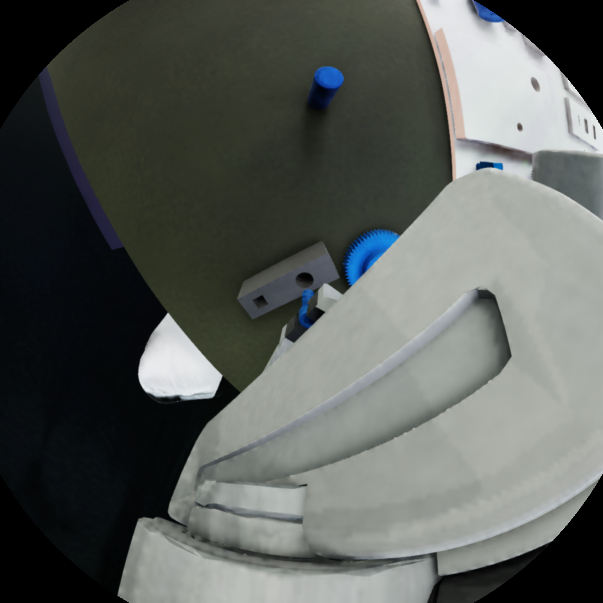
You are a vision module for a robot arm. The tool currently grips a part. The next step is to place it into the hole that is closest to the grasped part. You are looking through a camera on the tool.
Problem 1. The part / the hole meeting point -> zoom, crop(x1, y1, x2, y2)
crop(270, 240, 370, 340)
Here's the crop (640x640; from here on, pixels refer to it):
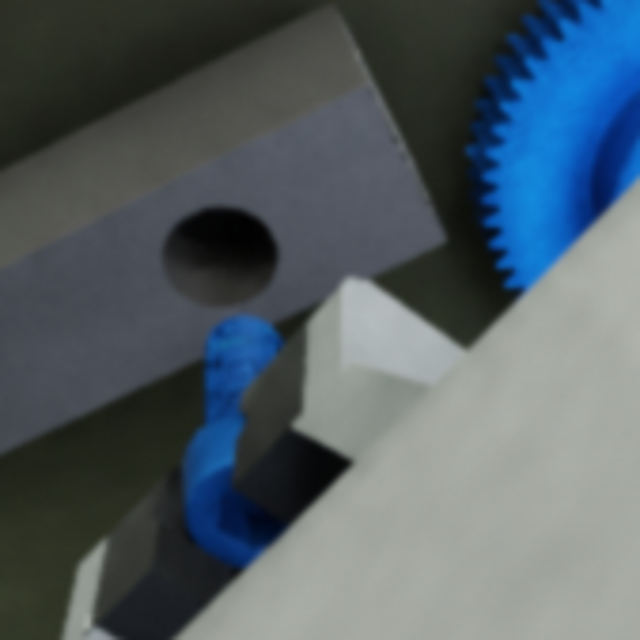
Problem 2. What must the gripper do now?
Tilt the part's back end 2.6 degrees towards the camera, pivoting on its leading end. Shift the part 1.9 mm towards the camera. Then push it straight in.
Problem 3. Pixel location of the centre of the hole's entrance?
[219, 258]
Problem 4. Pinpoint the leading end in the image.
[244, 347]
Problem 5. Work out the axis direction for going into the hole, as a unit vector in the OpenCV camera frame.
[-0.05, -0.51, 0.86]
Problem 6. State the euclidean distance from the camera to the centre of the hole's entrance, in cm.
17.1 cm
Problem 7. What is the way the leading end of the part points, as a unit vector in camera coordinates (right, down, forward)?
[-0.02, -0.55, 0.83]
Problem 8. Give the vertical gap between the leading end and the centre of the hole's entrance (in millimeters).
17.4 mm
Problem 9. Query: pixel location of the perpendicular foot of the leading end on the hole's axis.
[229, 332]
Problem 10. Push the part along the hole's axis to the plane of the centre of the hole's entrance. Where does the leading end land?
[233, 271]
